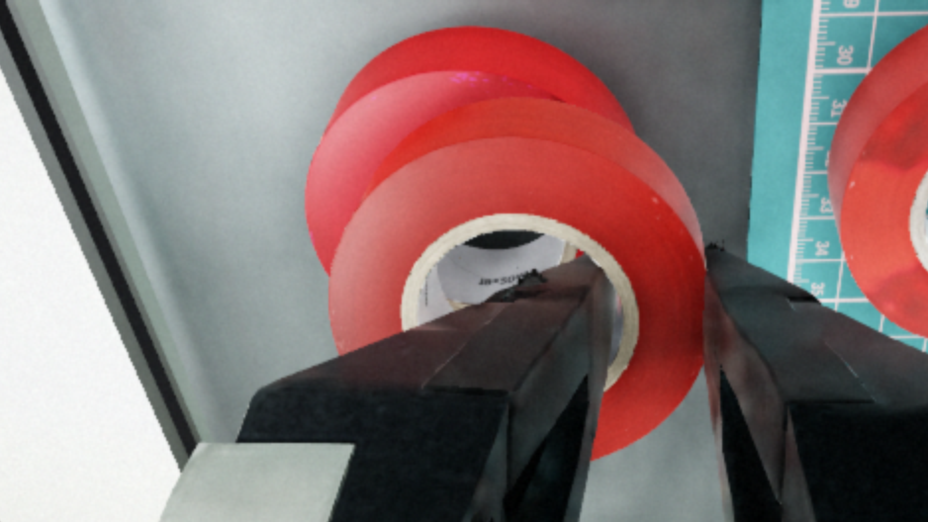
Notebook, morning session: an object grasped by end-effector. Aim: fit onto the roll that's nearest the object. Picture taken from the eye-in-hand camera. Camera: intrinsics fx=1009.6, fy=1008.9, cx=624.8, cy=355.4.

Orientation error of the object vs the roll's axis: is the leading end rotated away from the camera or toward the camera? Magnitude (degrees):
Away, 8°
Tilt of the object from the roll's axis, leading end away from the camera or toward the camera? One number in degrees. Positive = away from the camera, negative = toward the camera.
8
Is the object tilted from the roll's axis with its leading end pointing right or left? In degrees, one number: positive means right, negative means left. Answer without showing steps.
1
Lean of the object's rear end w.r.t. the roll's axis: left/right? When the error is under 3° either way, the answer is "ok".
ok
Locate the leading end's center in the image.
x=530, y=267
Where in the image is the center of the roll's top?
x=476, y=232
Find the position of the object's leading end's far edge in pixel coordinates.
x=503, y=407
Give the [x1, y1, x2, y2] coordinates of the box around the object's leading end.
[354, 95, 703, 409]
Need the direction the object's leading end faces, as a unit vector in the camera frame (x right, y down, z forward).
[-0.01, -0.54, 0.84]
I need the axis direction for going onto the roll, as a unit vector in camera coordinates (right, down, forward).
[0.00, -0.64, 0.76]
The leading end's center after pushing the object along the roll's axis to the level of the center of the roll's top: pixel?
x=534, y=240
